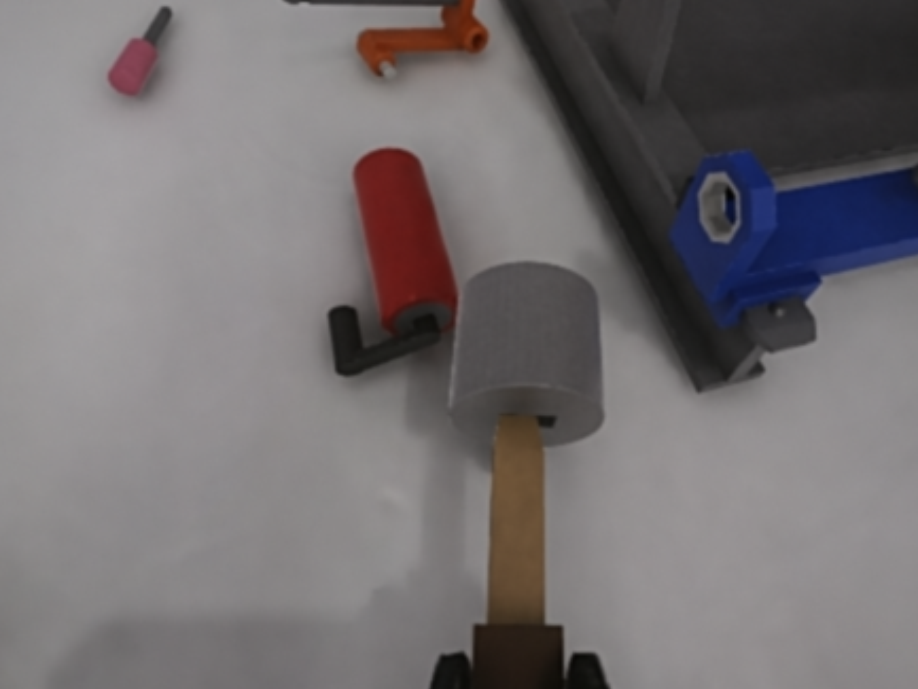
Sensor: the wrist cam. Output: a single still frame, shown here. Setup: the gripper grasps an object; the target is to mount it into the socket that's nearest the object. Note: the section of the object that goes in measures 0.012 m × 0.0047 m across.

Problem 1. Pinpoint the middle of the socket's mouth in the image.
[526, 420]

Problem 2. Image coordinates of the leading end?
[518, 415]

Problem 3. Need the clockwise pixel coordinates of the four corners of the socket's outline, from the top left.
[498, 413], [557, 416], [553, 427], [497, 425]

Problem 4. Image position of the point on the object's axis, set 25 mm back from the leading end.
[516, 522]

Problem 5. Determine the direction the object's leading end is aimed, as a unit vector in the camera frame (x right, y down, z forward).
[0.01, -0.90, 0.45]

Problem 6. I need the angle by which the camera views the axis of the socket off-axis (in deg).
67

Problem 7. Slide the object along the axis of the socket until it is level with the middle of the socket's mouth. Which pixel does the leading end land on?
[518, 407]

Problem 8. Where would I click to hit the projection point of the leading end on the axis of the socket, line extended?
[526, 428]

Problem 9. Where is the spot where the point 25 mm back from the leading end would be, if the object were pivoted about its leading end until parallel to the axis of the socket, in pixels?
[515, 520]

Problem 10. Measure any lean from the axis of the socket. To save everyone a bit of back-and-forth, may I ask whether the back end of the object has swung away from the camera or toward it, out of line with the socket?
Away

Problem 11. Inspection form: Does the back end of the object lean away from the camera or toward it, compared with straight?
The back end leans 5° away from the camera.

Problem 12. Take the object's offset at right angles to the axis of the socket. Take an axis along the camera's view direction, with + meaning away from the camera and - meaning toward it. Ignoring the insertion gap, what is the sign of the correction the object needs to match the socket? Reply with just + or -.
+

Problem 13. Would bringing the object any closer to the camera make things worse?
Yes

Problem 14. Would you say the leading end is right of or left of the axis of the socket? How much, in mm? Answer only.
2.2 mm left

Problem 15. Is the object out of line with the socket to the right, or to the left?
left

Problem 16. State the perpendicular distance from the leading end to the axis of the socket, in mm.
8.2
